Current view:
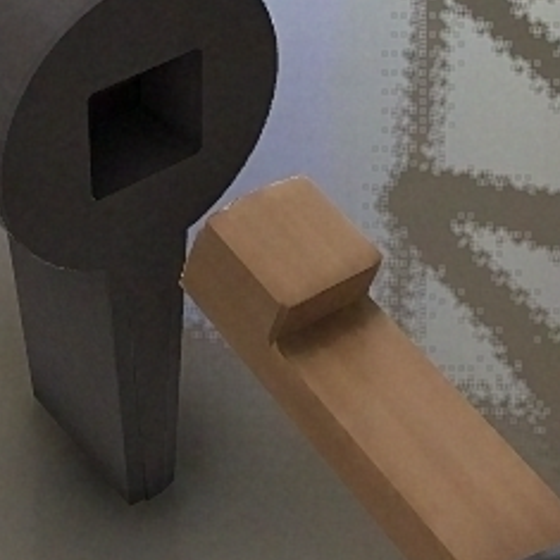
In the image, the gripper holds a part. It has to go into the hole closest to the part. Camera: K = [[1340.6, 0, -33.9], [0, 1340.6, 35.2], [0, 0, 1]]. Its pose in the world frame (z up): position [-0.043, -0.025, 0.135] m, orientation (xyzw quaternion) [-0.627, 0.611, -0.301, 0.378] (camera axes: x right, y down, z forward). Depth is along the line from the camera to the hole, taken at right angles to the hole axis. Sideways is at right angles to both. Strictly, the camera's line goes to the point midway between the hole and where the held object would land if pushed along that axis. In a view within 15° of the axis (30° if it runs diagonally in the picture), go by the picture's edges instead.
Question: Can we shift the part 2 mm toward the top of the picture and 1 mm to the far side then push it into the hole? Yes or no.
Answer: No. Swing the part's rear end 9° toward the top of the picture and 11° to the near side, pivoting on its leading end. Roll it 3° counterclockwise, as seen from its rear end. Then make that move, and push it straight in.

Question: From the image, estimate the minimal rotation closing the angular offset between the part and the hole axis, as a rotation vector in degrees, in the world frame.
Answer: [-8, 12, 0]

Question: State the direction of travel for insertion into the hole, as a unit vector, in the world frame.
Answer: [0.82, 0.57, 0.00]

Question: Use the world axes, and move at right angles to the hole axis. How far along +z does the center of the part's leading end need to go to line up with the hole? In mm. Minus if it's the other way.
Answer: 0
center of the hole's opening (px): [146, 125]
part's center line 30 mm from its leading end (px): [483, 500]
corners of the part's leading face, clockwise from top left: [195, 205], [295, 160], [267, 235], [172, 280]
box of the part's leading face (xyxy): [172, 160, 295, 280]
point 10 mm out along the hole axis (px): [212, 176]
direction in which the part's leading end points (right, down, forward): [-0.51, -0.62, 0.60]
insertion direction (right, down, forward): [-0.51, -0.42, 0.75]
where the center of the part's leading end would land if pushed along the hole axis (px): [126, 135]
